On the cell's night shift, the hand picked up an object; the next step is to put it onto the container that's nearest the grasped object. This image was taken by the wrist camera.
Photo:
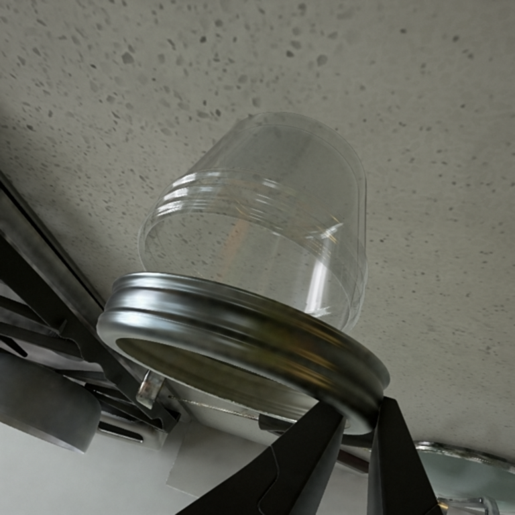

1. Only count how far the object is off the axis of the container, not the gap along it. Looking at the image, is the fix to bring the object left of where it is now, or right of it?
The fix is to bring it left.
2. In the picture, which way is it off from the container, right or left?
right
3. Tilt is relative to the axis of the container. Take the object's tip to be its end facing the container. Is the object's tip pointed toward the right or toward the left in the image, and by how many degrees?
Toward the left, 2°
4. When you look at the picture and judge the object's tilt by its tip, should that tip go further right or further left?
The tip should go further right.
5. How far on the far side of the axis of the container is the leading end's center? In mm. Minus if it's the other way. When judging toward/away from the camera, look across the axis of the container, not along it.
-5
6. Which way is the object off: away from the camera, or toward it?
toward
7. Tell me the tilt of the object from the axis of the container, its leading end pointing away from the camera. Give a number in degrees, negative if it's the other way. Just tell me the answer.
-9
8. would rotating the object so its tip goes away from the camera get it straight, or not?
yes
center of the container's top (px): [241, 292]
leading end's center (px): [246, 341]
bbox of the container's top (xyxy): [136, 208, 356, 350]
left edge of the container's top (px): [135, 249]
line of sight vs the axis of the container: 61°
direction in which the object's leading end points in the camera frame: [0.31, -0.84, 0.43]
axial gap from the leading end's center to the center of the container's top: 19 mm
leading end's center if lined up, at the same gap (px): [222, 337]
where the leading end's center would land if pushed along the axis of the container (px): [264, 293]
